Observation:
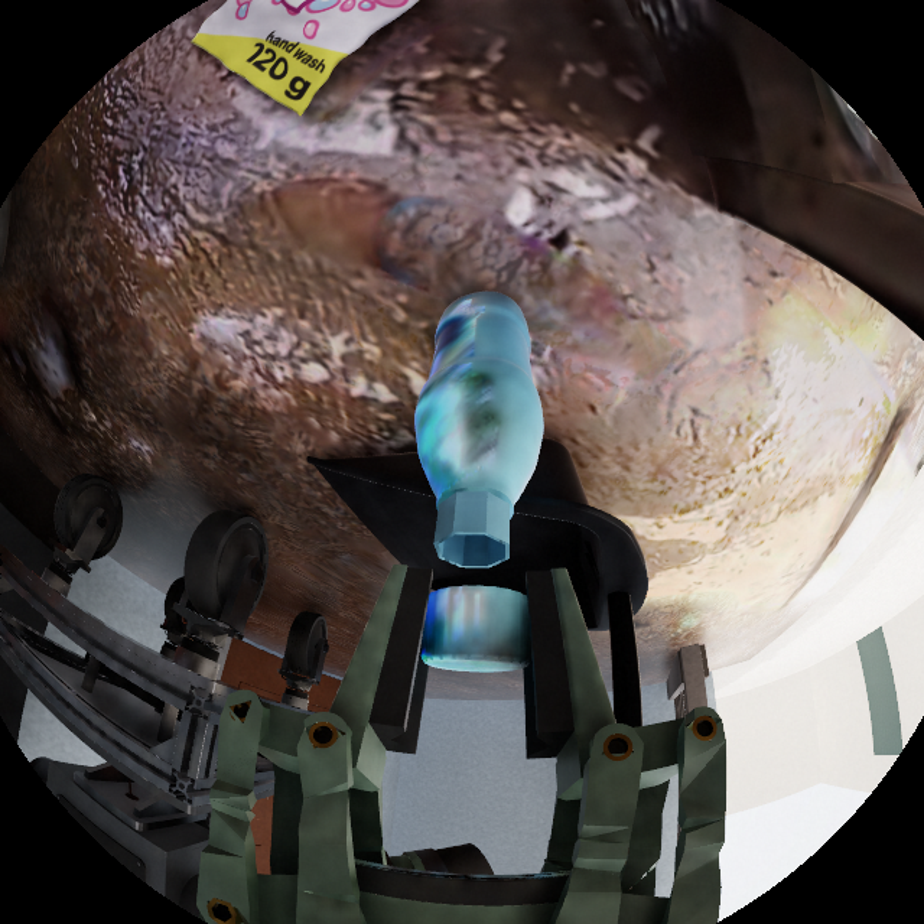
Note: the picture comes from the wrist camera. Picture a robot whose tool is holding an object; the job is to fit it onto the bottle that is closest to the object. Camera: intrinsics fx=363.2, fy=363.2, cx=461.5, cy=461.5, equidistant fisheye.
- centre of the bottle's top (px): (472, 551)
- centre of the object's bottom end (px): (478, 602)
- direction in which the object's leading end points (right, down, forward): [0.05, -0.77, 0.63]
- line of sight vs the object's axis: 72.9°
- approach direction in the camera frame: [0.07, -0.73, 0.68]
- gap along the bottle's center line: 20 mm
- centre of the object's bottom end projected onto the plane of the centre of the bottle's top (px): (481, 547)
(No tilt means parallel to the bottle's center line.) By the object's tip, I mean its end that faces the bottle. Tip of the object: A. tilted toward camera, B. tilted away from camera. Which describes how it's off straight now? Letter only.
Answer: A
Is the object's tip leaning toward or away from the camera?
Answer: It's leaning toward the camera.
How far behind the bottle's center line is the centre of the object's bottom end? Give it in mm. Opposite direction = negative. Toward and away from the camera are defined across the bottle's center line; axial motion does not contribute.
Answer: -3
